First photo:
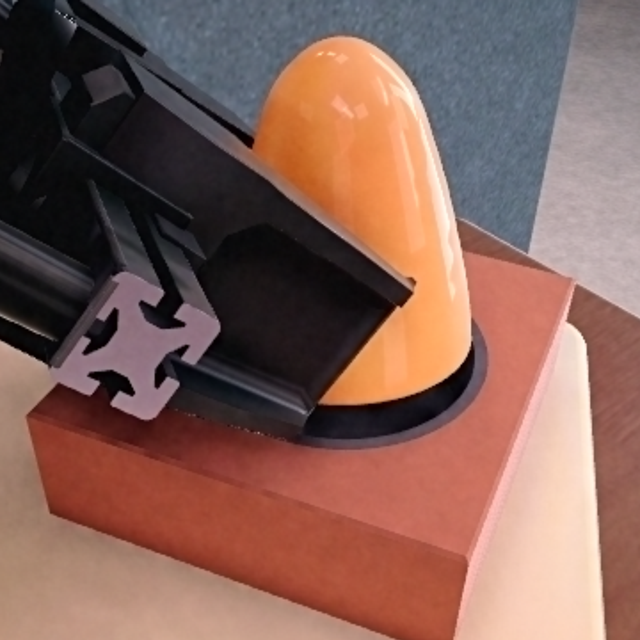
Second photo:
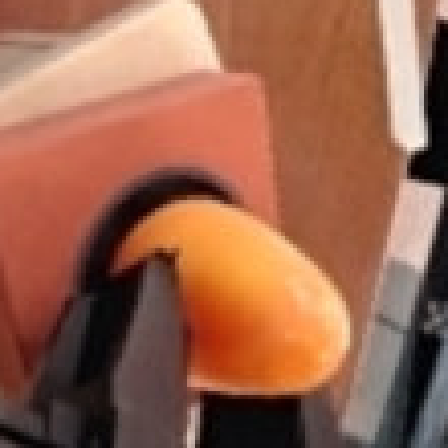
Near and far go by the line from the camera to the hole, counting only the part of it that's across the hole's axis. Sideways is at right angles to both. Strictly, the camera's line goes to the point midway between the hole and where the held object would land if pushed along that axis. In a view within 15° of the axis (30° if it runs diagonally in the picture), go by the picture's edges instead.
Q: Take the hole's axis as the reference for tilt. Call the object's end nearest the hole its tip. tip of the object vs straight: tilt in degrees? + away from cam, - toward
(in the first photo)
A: -8°
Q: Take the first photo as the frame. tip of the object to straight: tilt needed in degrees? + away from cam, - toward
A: +8°
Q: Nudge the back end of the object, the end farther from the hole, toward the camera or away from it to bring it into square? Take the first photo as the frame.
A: Toward the camera
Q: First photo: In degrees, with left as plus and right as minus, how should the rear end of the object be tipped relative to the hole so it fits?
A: -4°
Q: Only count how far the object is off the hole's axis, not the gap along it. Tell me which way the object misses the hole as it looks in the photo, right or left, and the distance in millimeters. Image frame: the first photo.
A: Right, 1.2 millimeters
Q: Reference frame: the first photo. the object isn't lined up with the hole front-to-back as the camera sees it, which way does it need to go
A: back, away from the camera
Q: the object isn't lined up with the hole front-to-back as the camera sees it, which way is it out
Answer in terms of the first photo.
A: forward, toward the camera
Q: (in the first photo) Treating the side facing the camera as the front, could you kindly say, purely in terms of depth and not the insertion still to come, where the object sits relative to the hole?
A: In front of it
